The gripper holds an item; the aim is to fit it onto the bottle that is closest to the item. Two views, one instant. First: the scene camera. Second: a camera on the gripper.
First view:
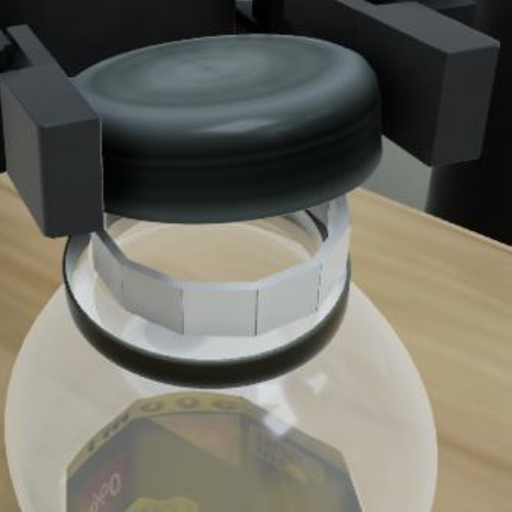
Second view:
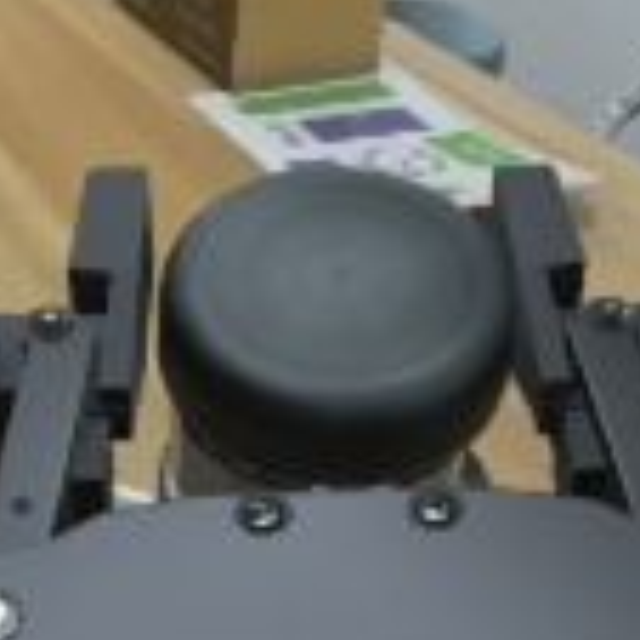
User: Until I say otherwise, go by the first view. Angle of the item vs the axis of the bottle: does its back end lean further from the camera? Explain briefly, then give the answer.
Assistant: If it were straight, the item would be seen about 52° from end-on
It's seen about 68° from end-on
Its back end leans 68 - 52 = 16° further from the camera, so its bottom points nearer to the camera
=> yes
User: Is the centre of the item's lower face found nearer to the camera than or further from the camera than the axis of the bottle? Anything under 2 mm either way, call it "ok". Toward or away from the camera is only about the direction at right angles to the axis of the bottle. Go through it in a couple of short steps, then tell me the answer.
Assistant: The first view: bottom at (212, 160), bottle at (213, 202)
The second view: bottom at (333, 349), bottle at (323, 407)
Let g be the gap along the axis, d the offset away from the first view's camera, and s the offset to the right in the first view
s ≈ -0.1 mm
In the first view it looks 5.7 mm out along the axis: 0.76 g + 0.65 d = 5.7
In the second view it looks 6.9 mm out along the axis: 0.83 g - 0.54 d + 0.15 s = 6.9
Solving: g = 8.0 mm, d = -0.6 mm
=> ok
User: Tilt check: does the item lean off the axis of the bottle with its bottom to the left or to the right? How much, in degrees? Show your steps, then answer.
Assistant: Bottom at (212, 160)
10 mm back along its center line: (207, 90)
If it were straight, that would be at (212, 100)
The difference has a component of 4.9 px to the left
At about 7.98 px/mm, that's 4.9 / 7.98 = 0.6 mm
Its back end leans asin(0.6 / 10) = 3° that way, so its bottom points to the right
=> right, 3°
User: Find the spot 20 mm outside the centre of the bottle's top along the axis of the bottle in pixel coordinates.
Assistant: (213, 84)
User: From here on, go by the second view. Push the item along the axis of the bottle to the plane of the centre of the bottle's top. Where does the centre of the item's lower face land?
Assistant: (325, 405)
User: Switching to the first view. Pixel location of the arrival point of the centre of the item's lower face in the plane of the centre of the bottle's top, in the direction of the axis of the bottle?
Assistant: (212, 205)
